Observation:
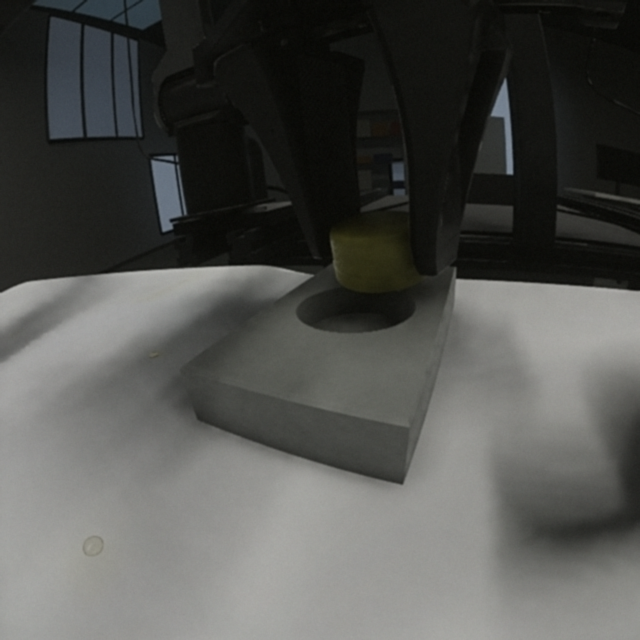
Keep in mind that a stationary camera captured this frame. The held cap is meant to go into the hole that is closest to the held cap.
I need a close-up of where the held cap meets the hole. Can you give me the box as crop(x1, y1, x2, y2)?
crop(270, 140, 550, 420)
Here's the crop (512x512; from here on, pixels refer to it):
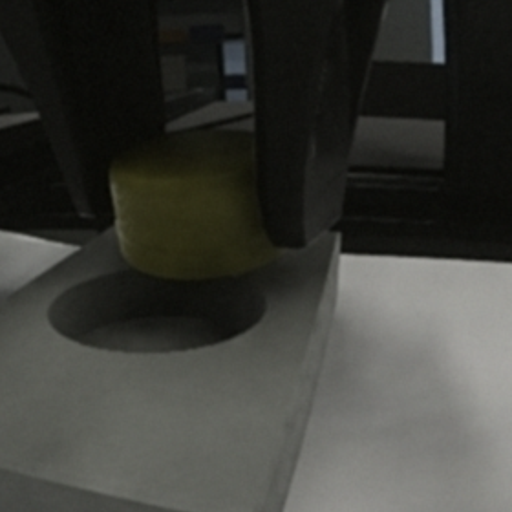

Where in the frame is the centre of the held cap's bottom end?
(207, 238)

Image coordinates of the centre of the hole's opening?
(156, 303)

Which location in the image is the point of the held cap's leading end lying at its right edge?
(292, 228)

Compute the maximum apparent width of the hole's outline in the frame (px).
219 px

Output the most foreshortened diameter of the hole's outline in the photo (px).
85 px

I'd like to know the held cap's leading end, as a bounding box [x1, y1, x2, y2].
[122, 204, 293, 280]

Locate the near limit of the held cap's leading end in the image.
(213, 279)

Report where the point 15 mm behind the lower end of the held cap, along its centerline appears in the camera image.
(197, 158)

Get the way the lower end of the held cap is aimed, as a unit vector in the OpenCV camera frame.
[0.20, 0.83, 0.52]

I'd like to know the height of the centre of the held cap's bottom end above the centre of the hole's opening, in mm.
5.2 mm

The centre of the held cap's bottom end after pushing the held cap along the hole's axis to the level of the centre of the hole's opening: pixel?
(208, 265)

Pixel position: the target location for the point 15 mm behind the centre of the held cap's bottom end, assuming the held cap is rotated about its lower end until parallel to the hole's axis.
(204, 155)

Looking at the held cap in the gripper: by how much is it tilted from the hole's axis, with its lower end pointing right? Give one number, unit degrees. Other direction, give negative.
5

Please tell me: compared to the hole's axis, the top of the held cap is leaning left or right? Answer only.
left

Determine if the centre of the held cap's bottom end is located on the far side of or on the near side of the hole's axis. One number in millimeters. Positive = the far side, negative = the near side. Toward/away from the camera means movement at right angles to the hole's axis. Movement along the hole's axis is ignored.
17.3

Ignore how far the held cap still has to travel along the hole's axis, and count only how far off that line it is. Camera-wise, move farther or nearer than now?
Nearer

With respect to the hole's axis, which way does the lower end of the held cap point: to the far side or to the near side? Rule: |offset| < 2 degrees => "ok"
far side

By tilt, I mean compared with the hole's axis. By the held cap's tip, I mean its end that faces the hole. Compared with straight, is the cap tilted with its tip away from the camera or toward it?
It's tilted with its tip away from the camera.
